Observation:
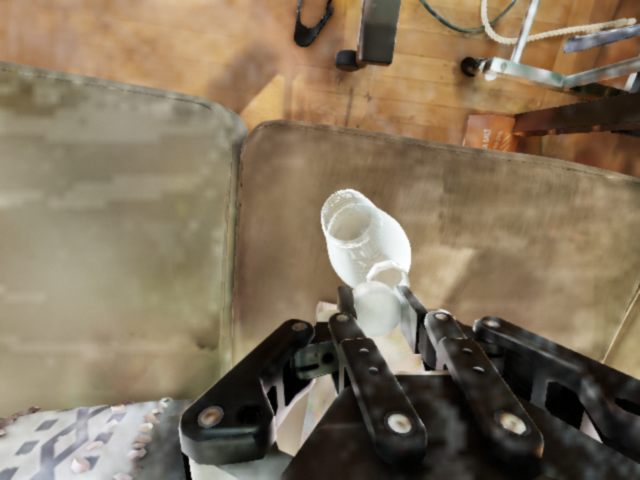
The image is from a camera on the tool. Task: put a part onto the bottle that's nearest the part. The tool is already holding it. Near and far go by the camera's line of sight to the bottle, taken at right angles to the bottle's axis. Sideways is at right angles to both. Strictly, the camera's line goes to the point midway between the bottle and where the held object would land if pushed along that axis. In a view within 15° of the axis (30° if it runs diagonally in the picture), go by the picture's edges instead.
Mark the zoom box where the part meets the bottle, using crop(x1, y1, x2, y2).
crop(300, 230, 420, 350)
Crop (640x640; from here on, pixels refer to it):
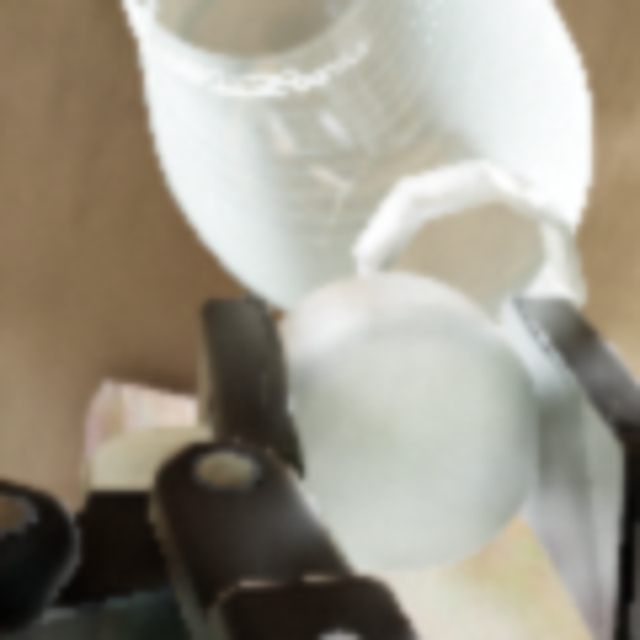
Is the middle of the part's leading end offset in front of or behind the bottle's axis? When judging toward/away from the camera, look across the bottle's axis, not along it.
Behind
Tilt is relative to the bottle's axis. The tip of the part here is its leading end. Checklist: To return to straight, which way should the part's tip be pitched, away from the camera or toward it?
The tip should be pitched 9° toward the camera.
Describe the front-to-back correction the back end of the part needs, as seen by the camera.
Leaning away from the camera
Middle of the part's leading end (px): x=382, y=401
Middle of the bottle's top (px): x=478, y=289
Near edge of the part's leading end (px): x=321, y=286
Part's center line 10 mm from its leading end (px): x=401, y=437
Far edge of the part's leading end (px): x=440, y=513
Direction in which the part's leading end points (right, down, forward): [-0.01, -0.15, 0.99]
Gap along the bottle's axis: 5.0 mm
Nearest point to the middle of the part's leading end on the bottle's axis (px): x=491, y=310
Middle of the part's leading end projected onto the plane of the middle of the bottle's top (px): x=372, y=377
